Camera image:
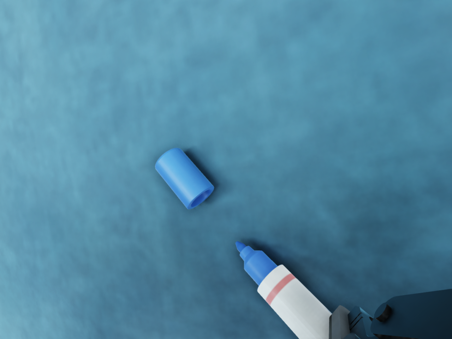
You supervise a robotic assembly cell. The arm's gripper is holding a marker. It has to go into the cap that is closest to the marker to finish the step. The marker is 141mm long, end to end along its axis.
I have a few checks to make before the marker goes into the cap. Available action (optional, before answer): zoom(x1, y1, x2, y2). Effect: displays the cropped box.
zoom(150, 170, 280, 300)
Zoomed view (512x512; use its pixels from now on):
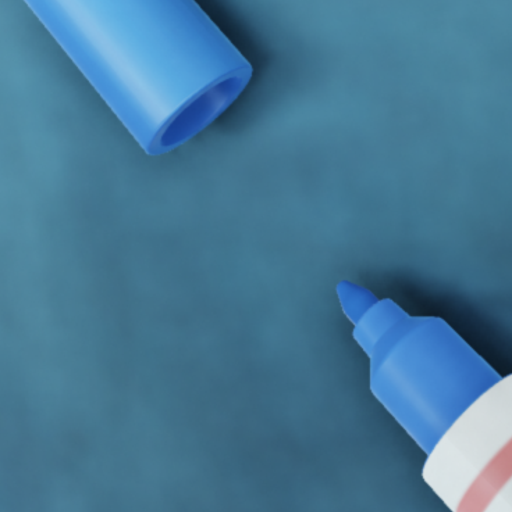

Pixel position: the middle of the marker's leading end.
[339, 283]

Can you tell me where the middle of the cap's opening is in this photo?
[201, 111]

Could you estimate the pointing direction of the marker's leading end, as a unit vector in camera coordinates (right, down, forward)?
[-0.64, -0.56, 0.53]

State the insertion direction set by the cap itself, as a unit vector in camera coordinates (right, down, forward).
[-0.65, -0.72, 0.26]

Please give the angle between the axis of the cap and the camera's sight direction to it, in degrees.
76 degrees

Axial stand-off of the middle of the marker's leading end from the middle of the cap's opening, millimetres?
30.1 mm

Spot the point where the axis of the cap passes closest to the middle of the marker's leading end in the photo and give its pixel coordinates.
[342, 279]

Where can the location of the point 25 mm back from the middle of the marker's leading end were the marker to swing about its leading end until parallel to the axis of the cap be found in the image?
[464, 432]

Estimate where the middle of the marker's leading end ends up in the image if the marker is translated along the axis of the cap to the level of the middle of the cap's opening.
[202, 120]

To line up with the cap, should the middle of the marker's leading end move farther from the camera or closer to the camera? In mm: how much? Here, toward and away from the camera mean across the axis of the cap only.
Closer, 4.4 mm

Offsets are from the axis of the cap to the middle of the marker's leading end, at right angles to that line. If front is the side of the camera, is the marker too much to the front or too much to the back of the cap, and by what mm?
Too much to the back, 4.4 mm.

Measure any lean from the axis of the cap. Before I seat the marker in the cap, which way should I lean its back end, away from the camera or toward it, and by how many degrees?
Away from the camera, by 18 degrees.

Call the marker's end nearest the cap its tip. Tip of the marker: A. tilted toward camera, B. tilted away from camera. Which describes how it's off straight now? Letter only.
B
